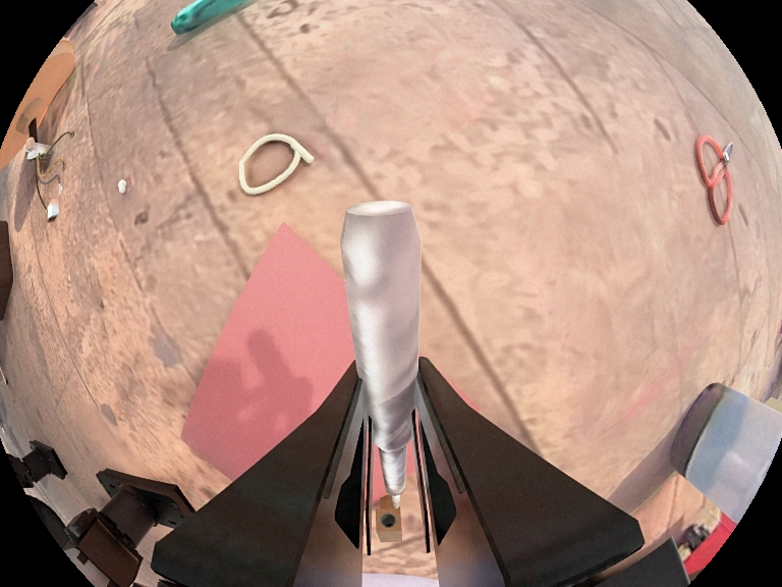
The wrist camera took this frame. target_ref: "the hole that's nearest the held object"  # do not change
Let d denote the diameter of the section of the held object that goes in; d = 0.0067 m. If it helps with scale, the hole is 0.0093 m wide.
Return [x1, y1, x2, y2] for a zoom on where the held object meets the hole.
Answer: [340, 450, 450, 560]
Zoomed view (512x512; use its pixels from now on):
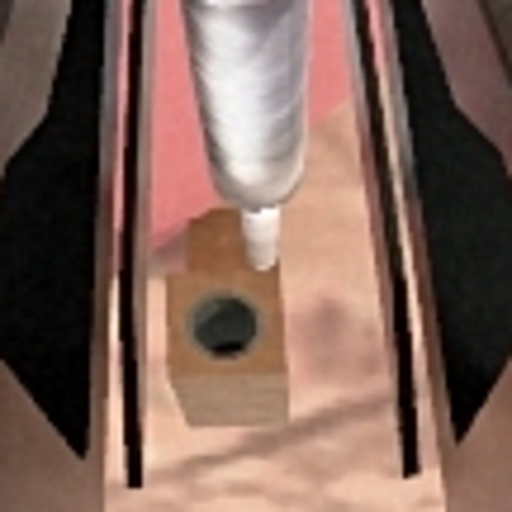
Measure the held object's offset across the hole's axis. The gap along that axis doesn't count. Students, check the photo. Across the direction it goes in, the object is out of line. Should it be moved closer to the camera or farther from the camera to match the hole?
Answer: Closer
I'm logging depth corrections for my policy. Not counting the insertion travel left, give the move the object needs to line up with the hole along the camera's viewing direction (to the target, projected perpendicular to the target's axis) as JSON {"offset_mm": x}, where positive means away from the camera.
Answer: {"offset_mm": -7.1}
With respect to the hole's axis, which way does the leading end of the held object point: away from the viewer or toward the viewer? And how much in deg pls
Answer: toward, 0.4°
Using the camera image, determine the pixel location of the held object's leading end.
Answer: (262, 256)
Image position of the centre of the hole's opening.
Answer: (224, 325)
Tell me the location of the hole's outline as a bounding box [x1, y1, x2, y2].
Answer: [191, 297, 257, 354]
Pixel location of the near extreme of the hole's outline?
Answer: (227, 354)
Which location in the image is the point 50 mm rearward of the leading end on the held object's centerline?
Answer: (253, 122)
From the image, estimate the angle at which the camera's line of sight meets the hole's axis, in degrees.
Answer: 14.5°
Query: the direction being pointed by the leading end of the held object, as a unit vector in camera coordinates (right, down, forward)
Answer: [0.03, 0.86, 0.50]
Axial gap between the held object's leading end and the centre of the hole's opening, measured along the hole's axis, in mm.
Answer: Unclear when looking along the axis: roughly 8 to 30 mm. A side view would settle it.
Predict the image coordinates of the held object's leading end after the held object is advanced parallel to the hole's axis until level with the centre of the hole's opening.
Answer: (263, 277)
